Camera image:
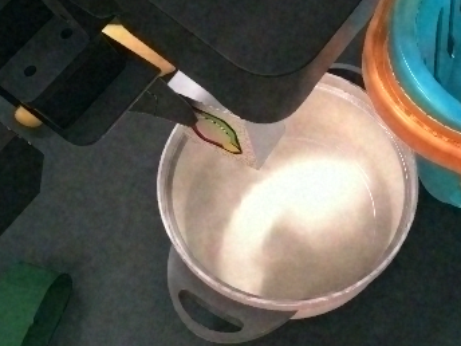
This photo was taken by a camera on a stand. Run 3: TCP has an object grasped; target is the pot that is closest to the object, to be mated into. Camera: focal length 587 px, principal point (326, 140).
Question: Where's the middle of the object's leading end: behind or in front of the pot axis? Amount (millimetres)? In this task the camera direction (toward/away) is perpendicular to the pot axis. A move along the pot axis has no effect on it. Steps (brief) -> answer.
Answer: Bottom at (236, 136), pot at (289, 173)
Gap along the axis ≈ 15.1 mm
Pushed straight in, it lands at (239, 152)
Its miss has a component of 24.9 px away from the viewer
Scale that way ≈ 2.01 px/mm
Offset = 24.9 / 2.01 = 12.4 mm
=> Behind, 12.4 mm
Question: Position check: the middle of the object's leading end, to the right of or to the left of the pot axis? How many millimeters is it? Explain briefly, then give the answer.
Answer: Bottom at (236, 136), pot at (289, 173)
Gap along the axis ≈ 15.1 mm
Pushed straight in, it lands at (239, 152)
Its miss has a component of 48.3 px to the left
Scale that way ≈ 2.26 px/mm
Offset = 48.3 / 2.26 = 21.4 mm
=> Left, 21.4 mm
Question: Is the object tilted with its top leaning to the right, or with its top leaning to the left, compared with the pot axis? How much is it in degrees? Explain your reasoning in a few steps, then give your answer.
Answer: Bottom at (236, 136)
10 mm back along its center line: (232, 122)
If it were straight, that would be at (235, 124)
The difference has a component of 3.0 px to the left
At about 2.46 px/mm, that's 3.0 / 2.46 = 1.2 mm
Its top leans asin(1.2 / 10) = 7° that way, so its bottom points to the right
=> Left, 7 degrees
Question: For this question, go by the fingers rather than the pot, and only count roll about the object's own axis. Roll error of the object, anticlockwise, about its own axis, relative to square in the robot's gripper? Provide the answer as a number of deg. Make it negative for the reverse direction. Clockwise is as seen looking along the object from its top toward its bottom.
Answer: 9
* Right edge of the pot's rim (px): (413, 163)
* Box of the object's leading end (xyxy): [188, 104, 285, 171]
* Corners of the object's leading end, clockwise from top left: (215, 104), (285, 132), (260, 171), (188, 140)
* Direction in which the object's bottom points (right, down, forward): [0.08, 0.55, 0.83]
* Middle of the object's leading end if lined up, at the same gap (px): (289, 158)
